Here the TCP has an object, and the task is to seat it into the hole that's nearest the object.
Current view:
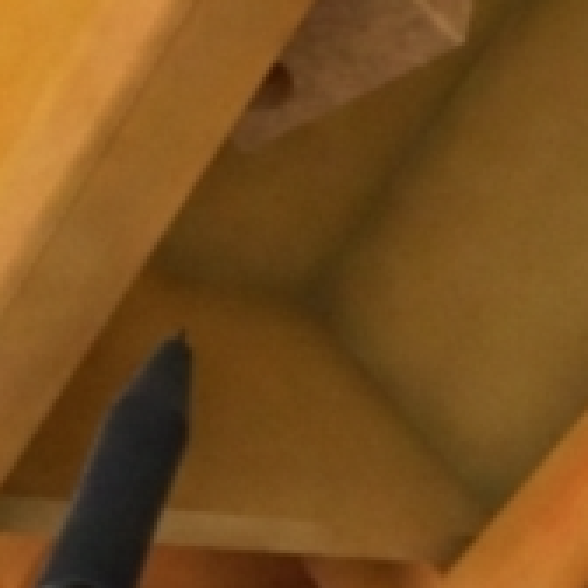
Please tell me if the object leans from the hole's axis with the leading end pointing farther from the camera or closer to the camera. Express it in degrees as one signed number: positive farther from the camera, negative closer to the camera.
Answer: +22
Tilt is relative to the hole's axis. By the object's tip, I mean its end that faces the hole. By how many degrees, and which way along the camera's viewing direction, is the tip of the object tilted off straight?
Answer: 22° away from the camera
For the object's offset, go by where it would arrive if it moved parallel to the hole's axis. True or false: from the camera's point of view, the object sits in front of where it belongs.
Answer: False
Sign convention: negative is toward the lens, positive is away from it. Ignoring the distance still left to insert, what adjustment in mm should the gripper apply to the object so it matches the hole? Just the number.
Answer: -3.6
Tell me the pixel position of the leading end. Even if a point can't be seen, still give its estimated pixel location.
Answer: (183, 330)
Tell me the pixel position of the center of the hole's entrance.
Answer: (252, 82)
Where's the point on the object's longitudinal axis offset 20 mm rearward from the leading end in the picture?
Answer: (148, 431)
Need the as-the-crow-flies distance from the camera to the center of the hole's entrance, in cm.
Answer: 23.3 cm
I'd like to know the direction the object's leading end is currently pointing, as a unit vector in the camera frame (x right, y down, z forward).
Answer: [0.23, -0.60, 0.76]
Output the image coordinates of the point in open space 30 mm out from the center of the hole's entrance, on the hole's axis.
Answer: (197, 287)
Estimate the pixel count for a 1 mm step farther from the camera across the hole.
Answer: 6.1
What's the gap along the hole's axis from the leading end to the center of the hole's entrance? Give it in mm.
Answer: 33.3 mm
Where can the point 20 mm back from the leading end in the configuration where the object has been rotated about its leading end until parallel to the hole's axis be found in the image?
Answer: (142, 483)
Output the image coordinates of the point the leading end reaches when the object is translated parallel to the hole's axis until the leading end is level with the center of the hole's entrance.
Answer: (244, 102)
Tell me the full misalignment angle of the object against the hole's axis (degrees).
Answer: 23
